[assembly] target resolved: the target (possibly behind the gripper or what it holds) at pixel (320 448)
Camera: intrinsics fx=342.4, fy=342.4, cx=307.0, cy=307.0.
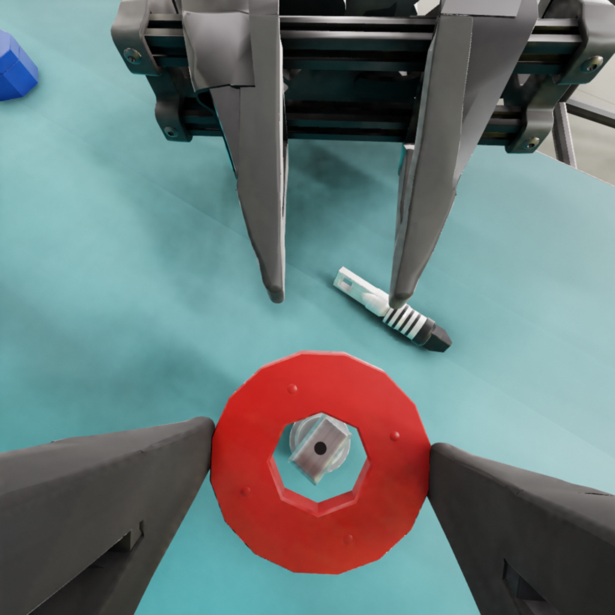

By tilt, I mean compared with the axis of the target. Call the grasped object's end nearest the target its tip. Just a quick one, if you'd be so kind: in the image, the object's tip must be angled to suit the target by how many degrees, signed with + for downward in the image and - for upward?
+17.9°
